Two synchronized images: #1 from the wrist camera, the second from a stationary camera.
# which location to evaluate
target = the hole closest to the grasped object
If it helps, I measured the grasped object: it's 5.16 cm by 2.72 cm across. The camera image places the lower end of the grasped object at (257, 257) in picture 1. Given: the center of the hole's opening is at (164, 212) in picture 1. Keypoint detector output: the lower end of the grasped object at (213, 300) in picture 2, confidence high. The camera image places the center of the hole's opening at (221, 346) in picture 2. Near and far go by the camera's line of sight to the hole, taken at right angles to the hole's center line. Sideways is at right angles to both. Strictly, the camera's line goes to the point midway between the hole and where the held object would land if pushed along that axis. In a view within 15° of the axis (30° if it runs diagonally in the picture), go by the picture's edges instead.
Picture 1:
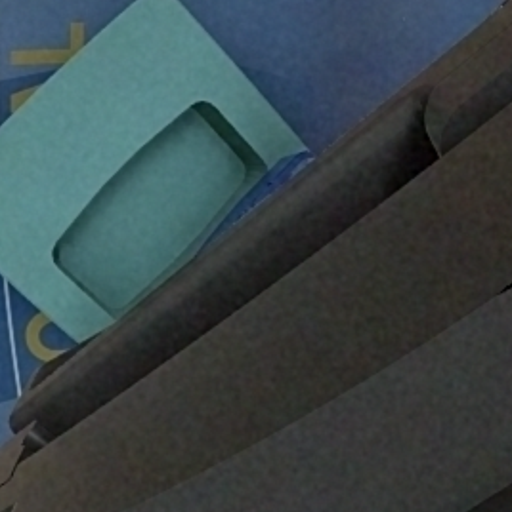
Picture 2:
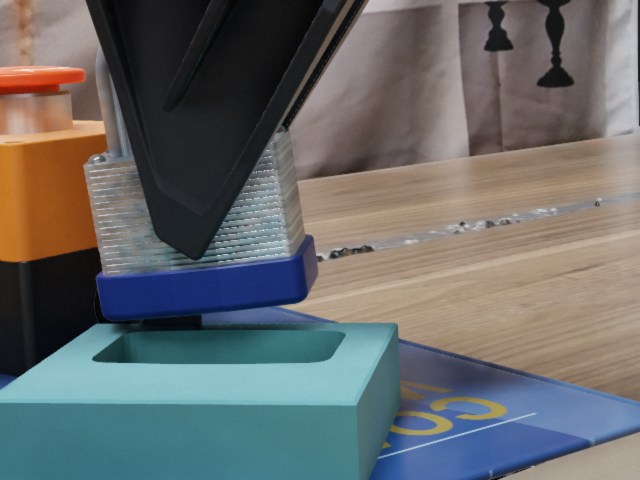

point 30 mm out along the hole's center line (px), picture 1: (201, 225)
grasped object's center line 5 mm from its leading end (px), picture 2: (210, 281)
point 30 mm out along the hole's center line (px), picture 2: (212, 217)
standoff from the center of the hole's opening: 5.4 mm
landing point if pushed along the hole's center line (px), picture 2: (214, 321)
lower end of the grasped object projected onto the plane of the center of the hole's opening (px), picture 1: (249, 253)
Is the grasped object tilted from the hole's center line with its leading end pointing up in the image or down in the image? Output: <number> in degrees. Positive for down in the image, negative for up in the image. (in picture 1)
+6
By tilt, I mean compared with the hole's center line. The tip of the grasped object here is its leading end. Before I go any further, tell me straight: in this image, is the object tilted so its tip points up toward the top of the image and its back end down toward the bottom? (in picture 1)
No
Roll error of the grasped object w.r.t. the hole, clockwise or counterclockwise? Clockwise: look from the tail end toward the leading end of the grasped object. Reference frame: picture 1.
counterclockwise
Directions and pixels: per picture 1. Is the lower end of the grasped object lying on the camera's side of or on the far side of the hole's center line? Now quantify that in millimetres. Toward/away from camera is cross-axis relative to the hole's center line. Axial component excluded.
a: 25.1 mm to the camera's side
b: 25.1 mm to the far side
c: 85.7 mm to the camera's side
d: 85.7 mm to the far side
b
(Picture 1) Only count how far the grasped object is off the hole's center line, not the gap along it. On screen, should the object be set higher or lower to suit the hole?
higher
